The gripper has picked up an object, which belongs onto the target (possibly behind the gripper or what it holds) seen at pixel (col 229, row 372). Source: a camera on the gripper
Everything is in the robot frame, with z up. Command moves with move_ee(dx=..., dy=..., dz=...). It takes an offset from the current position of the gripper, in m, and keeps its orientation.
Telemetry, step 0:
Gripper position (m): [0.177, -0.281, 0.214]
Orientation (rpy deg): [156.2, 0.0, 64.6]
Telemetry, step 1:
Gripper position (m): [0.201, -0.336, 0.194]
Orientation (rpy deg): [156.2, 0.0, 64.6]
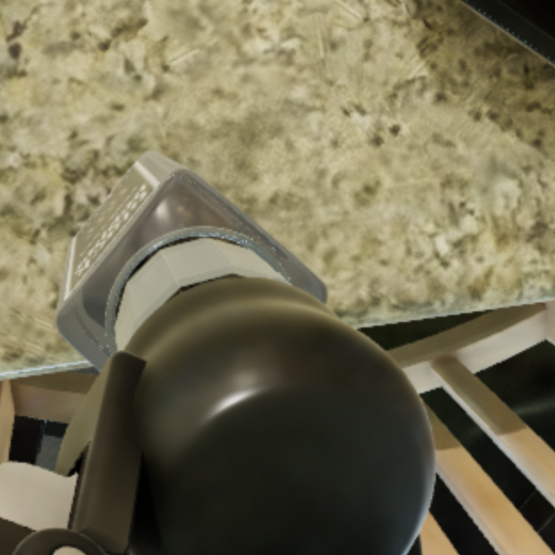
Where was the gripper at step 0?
[0.177, -0.281, 0.214]

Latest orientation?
[156.2, 0.0, 64.6]
